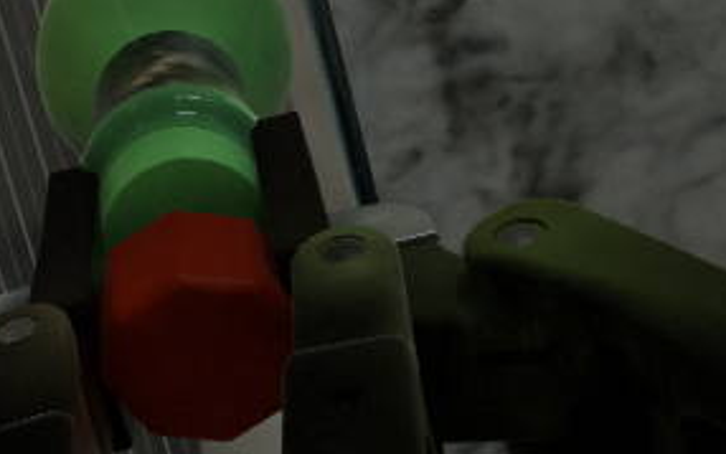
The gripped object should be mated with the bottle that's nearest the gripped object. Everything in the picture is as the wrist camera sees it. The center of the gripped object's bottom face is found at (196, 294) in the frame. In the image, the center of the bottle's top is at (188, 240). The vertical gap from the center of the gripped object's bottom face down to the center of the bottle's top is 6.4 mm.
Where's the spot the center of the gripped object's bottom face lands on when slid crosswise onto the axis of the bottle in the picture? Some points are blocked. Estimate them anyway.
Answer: (191, 260)

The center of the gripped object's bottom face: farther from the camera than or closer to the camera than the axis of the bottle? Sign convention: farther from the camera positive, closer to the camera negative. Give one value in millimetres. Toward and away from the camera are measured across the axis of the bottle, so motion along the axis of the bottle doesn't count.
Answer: 4.4

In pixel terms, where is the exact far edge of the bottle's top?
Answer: (198, 321)

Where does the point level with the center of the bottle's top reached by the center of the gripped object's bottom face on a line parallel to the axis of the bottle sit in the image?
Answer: (193, 272)

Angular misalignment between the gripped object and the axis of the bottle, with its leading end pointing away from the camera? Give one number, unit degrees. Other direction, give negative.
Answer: -12.0

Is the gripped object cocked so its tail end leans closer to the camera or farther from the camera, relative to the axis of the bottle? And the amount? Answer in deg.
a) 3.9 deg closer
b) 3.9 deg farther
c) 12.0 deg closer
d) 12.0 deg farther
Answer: d

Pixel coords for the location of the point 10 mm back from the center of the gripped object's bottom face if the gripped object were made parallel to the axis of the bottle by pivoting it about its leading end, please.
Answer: (201, 330)

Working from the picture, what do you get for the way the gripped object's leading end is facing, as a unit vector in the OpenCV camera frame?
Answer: [-0.08, -0.35, 0.93]

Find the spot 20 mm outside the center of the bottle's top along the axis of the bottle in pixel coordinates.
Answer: (197, 308)

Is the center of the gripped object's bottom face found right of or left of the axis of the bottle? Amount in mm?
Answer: Right, 0.1 mm

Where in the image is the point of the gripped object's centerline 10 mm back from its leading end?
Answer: (202, 346)
